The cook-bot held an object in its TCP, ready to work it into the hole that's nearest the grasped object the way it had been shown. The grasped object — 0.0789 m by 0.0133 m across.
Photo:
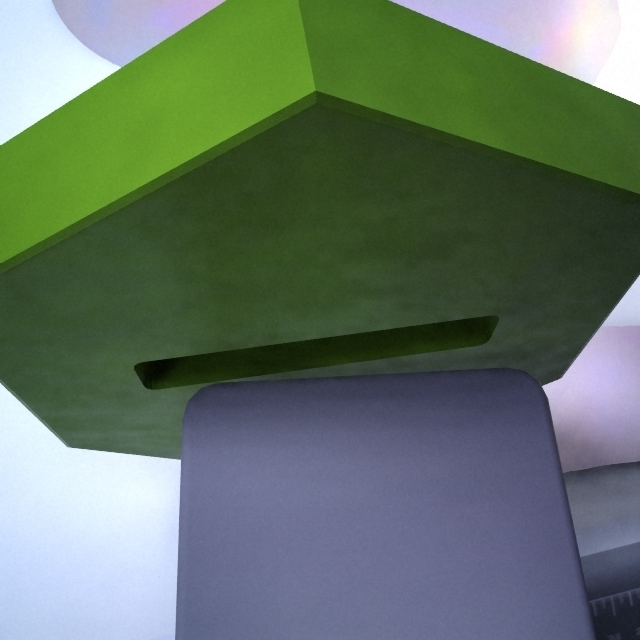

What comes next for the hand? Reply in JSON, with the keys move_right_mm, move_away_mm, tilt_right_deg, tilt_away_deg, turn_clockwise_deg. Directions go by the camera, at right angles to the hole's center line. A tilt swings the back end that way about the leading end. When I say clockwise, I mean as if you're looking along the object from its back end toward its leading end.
{"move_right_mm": -8.3, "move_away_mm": -2.9, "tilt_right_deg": 5, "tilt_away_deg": -1, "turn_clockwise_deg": 1}

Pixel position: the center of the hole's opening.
[319, 353]

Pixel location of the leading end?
[361, 382]

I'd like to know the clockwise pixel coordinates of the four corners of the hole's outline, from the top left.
[130, 363], [502, 313], [487, 344], [146, 391]

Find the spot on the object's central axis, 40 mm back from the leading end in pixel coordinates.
[377, 568]

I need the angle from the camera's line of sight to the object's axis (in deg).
69°

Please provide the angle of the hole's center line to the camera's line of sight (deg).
66°

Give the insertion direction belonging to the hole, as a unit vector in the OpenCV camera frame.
[-0.15, -0.88, 0.46]

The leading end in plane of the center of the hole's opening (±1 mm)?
No

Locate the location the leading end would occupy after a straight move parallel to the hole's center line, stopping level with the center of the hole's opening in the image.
[356, 352]
